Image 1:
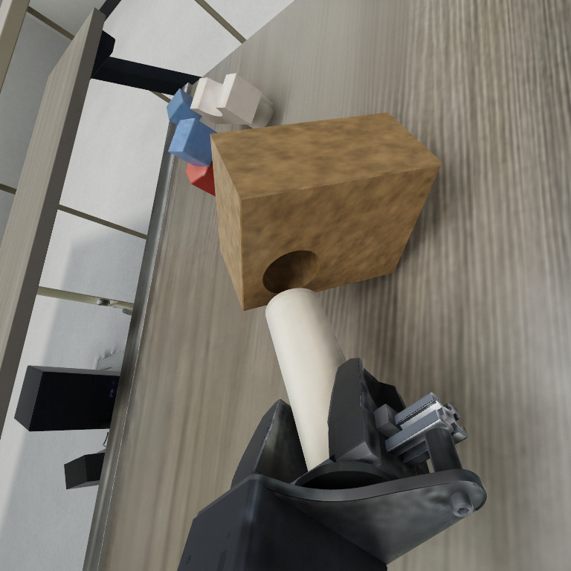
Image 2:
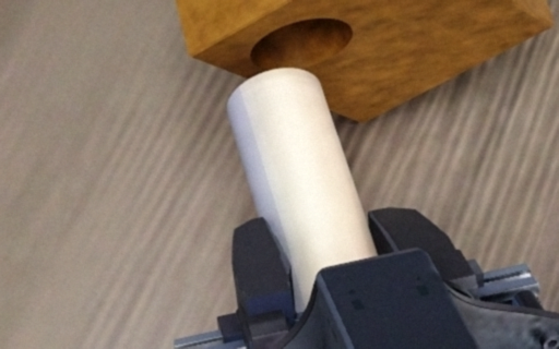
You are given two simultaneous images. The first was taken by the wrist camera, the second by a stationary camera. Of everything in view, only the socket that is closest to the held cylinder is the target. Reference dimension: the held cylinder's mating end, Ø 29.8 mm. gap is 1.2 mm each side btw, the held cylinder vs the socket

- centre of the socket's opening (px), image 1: (292, 272)
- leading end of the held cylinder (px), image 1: (292, 307)
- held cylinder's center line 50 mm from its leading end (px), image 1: (322, 391)
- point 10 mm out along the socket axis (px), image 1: (299, 287)
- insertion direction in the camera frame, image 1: [-0.35, -0.74, 0.58]
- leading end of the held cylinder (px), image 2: (273, 96)
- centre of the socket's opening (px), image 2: (301, 45)
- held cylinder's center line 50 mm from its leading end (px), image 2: (316, 234)
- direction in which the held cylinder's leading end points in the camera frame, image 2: [-0.25, -0.82, 0.52]
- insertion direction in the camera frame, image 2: [-0.23, -0.90, 0.37]
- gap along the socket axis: 13 mm
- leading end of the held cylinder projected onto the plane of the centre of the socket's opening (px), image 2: (263, 59)
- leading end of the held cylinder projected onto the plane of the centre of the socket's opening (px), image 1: (284, 289)

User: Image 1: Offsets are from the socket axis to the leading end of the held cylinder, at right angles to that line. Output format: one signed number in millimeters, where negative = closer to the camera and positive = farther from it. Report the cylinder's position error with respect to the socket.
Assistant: 10

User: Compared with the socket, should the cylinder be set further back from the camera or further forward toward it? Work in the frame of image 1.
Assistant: Further forward

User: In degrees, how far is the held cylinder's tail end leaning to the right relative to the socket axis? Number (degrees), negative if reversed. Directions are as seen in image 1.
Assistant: -4.4

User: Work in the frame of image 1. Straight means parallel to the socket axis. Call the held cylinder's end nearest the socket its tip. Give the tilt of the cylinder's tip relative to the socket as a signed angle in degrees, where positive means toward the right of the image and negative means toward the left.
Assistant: +4.4°

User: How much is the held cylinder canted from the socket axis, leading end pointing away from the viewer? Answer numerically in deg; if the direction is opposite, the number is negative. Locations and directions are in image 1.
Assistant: 8.7

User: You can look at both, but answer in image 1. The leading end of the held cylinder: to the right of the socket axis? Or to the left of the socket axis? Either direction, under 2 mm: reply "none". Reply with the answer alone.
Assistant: left

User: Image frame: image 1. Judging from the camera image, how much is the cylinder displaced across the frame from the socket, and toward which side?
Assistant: 8 mm toward the left
